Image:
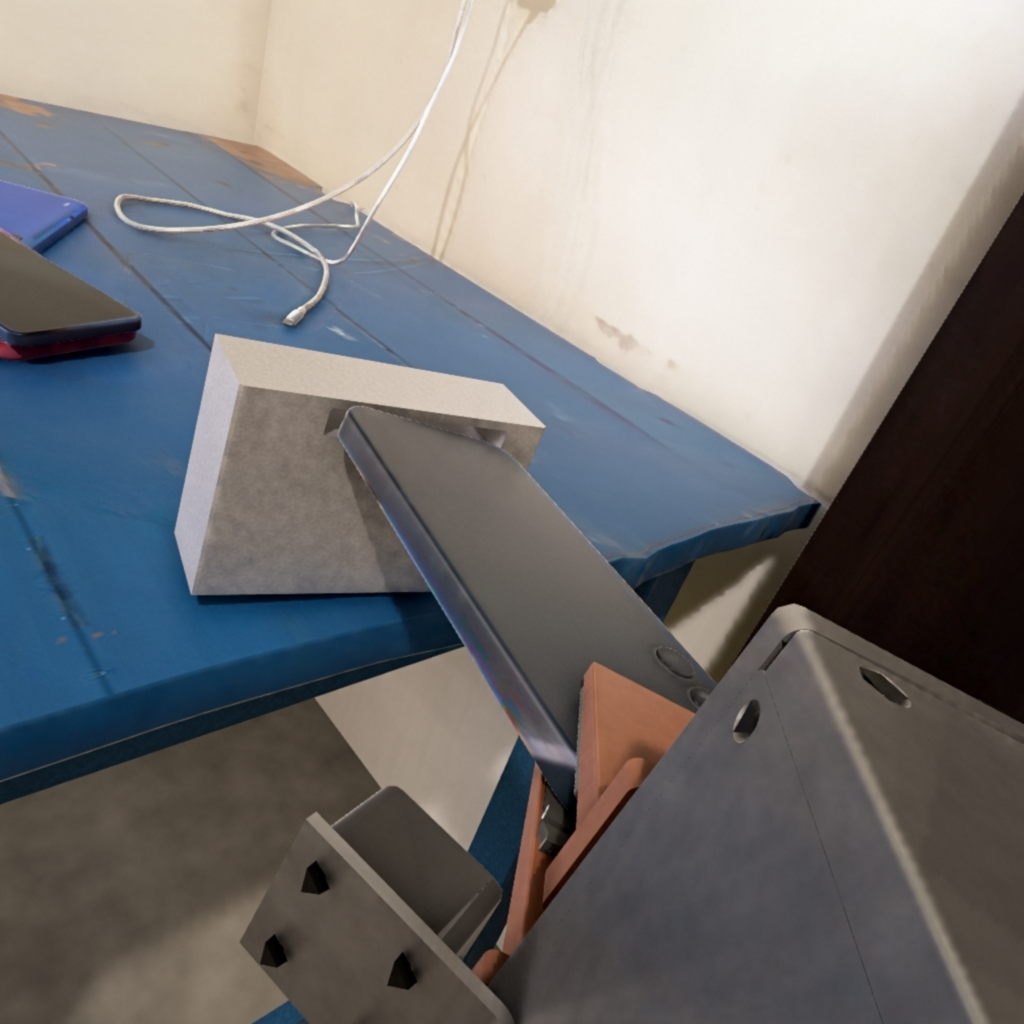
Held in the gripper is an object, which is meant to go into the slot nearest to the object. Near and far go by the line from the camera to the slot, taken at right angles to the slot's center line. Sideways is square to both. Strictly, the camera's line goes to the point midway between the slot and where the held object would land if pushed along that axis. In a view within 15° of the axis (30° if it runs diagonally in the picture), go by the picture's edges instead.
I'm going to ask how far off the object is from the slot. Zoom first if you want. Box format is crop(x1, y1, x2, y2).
crop(270, 290, 680, 700)
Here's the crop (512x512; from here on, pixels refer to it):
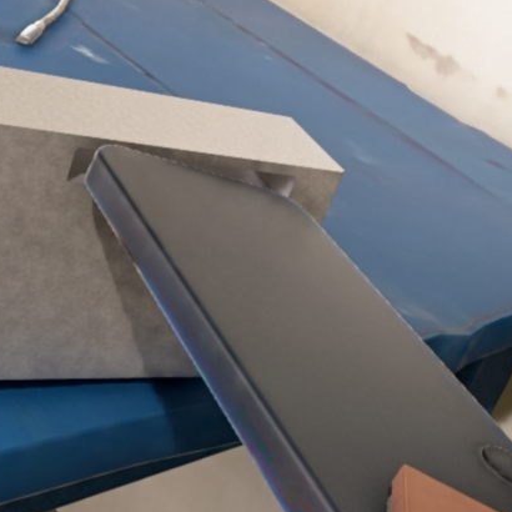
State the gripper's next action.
Twist the object 8 degrees counterclockwise, as seen from its tail end. Then slide it straight in.
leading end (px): (191,182)
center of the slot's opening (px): (188,178)
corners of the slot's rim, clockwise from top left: (76,146), (296,176), (284,205), (66,181)
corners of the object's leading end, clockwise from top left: (106,140), (279,190), (265,217), (91,172)
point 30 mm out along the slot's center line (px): (229,231)
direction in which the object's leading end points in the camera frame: [-0.46, -0.56, 0.69]
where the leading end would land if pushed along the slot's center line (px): (188,178)
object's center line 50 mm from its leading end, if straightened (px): (263,275)
